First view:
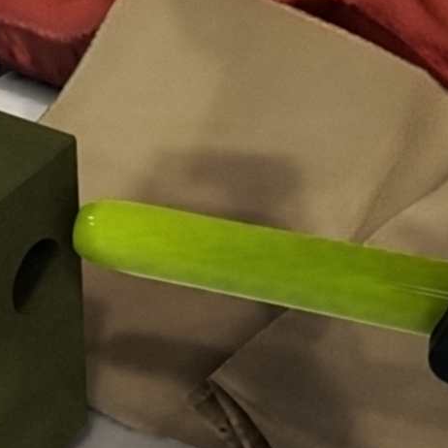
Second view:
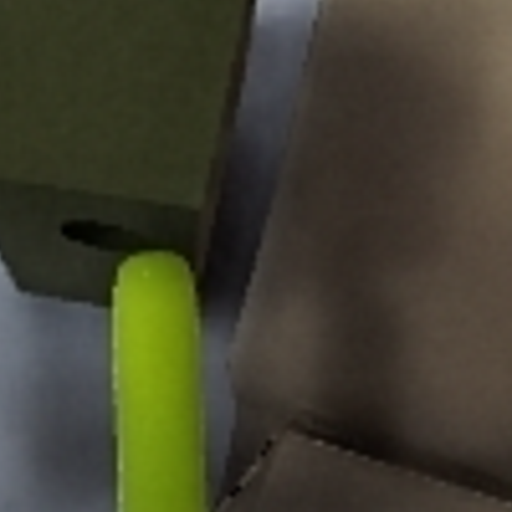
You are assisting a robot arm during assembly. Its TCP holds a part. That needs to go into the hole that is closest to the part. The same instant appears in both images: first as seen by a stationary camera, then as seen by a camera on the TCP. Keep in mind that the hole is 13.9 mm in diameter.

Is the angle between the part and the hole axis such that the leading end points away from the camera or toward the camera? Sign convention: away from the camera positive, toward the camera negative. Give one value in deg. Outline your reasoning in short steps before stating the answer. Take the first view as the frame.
If it were straight, the part would be seen about 62° from end-on
It's seen about 74° from end-on
Its tail end leans 74 - 62 = 12° away from the camera, so its leading end points toward the camera
Answer: -12
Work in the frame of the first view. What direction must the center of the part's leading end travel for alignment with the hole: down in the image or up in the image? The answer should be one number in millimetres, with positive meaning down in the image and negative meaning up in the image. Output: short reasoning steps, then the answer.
Leading end at [78, 227], hole at [37, 277]
Gap along the axis ≈ 3.6 mm
Pushed straight in, it lands at [61, 220]
Its miss has a component of 61.6 px up in the image
Scale that way ≈ 5.97 px/mm
Offset = 61.6 / 5.97 = 10.3 mm
Answer: +10.3
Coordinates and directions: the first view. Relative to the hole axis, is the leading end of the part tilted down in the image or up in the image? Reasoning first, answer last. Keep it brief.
Leading end at [78, 227]
50 mm back along its center line: [380, 286]
If it were straight, that would be at [360, 332]
The difference has a component of 53.0 px up in the image
At about 6.56 px/mm, that's 53.0 / 6.56 = 8.1 mm
Its tail end leans asin(8.1 / 50) = 9° that way, so its leading end points down in the image
Answer: down
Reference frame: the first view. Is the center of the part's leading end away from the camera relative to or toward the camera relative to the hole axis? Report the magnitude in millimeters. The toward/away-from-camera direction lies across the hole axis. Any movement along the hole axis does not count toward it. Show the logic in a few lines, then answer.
The first view: leading end at [78, 227], hole at [37, 277]
The second view: leading end at [152, 257], hole at [106, 237]
Let g be the gap along the axis, d the offset away from the first view's camera, and s the offset downward in the first view
s ≈ -10.3 mm
In the first view it looks 3.3 mm out along the axis: 0.88 g + 0.48 d + 0.02 s = 3.3
In the second view it looks 6.8 mm across the axis (right is positive): 0.79 d - 0.61 s = 6.8
Solving: g = 3.6 mm, d = 0.7 mm
Answer: 0.7 mm away
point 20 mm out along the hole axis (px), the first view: [139, 318]
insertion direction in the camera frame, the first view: [-0.86, -0.34, 0.39]
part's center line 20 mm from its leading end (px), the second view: [159, 401]
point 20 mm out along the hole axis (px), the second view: [77, 372]
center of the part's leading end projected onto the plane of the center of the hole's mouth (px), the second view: [158, 231]
